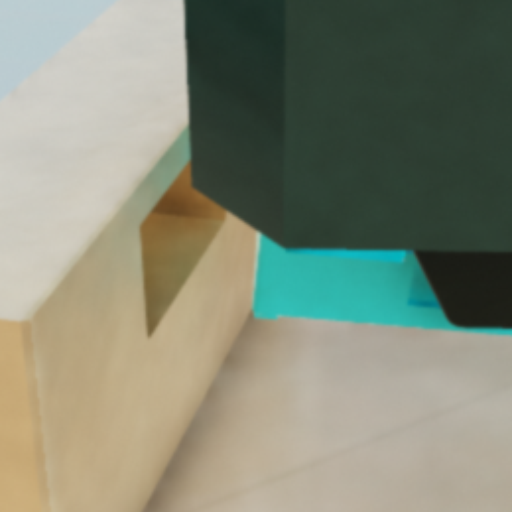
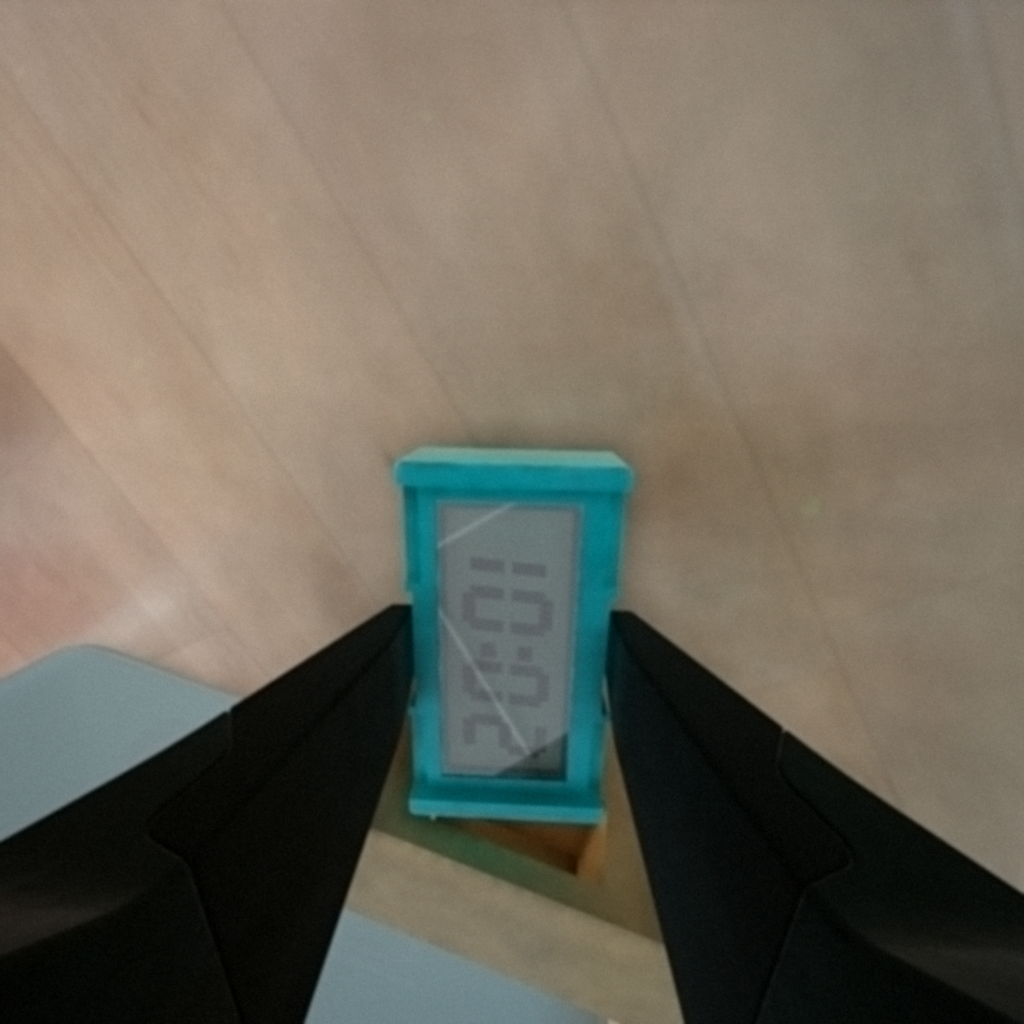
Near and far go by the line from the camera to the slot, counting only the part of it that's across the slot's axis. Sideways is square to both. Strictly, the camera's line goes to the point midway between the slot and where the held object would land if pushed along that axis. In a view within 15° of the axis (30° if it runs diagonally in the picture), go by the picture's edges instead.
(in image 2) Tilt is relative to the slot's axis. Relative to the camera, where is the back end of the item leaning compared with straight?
Away from the camera
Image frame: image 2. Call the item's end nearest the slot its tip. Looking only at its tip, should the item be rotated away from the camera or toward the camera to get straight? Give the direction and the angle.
Away from the camera, 5°
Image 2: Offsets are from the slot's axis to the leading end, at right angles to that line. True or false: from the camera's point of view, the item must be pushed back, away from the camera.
True
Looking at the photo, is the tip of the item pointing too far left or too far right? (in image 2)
It's pointing too far right.
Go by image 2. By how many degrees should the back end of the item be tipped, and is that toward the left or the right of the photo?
15°, toward the right.
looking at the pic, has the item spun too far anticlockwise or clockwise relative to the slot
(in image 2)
anticlockwise
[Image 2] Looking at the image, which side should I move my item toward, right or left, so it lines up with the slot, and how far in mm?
Right, 4.8 mm
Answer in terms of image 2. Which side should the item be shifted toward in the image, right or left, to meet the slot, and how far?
Right, 4.8 mm
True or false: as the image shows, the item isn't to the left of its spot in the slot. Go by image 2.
False
